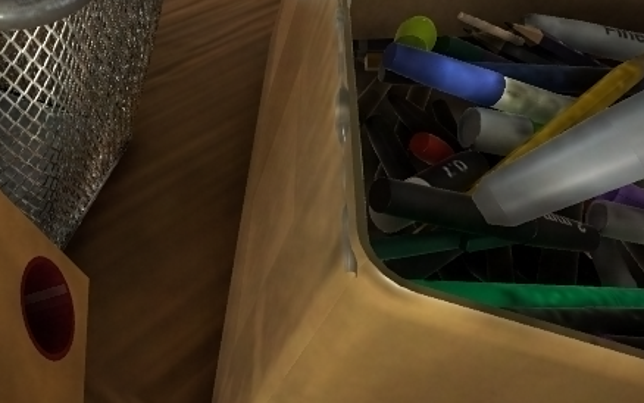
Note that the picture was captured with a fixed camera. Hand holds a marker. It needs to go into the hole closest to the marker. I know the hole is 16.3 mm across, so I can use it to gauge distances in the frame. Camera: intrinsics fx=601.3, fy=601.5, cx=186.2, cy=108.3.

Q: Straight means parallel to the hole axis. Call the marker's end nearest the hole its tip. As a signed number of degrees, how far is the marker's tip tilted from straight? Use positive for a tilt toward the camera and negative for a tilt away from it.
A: -10.4°
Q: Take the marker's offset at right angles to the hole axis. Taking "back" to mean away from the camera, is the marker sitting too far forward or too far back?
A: too far back
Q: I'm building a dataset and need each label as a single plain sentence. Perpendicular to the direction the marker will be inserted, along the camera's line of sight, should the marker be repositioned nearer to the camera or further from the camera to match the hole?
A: It should be repositioned nearer to the camera.
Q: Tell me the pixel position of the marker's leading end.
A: (479, 210)
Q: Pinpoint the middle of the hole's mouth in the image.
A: (49, 306)
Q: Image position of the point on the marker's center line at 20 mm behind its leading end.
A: (606, 151)
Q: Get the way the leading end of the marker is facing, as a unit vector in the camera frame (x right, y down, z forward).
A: [-0.80, 0.50, 0.32]
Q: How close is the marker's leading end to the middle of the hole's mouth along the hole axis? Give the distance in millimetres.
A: 75.4 mm
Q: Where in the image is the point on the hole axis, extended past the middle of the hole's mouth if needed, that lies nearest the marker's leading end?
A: (475, 183)
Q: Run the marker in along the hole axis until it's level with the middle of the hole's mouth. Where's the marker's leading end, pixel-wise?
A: (67, 326)
